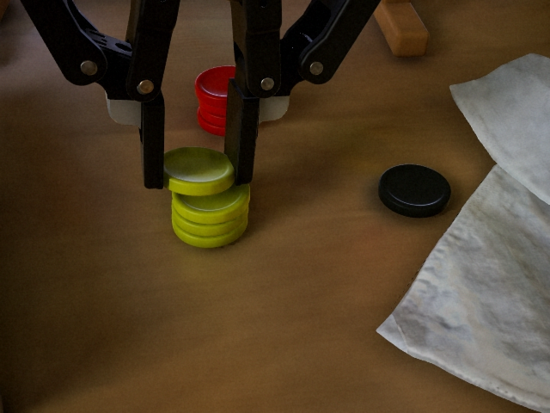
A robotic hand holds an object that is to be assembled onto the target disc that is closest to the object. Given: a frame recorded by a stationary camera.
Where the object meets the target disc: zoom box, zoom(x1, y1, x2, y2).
zoom(100, 70, 300, 270)
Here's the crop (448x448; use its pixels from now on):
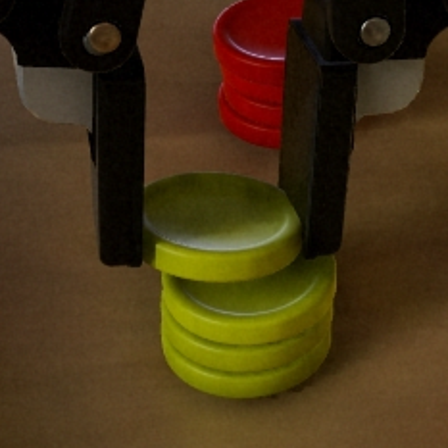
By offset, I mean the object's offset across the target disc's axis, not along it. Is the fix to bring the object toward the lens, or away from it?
Toward the lens, 1.3 mm.
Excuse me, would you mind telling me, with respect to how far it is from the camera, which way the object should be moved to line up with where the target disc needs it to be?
Nearer the camera
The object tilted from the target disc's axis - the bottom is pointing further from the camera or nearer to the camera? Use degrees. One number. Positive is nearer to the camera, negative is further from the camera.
9
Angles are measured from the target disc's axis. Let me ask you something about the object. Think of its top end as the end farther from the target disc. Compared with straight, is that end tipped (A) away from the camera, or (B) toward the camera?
A
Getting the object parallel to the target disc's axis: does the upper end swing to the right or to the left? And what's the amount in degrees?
Left, 7°
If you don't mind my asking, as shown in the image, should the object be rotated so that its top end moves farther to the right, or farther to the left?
Its top end should move 7° farther to the left.
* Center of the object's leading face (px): (214,238)
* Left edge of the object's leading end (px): (124,236)
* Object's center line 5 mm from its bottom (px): (215,214)
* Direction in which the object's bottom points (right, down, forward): [-0.11, 0.84, 0.53]
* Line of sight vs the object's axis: 60°
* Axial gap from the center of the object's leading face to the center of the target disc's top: 5.9 mm
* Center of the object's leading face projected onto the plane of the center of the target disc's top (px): (217,263)
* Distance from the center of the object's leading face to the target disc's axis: 5.9 mm
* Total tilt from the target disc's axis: 11°
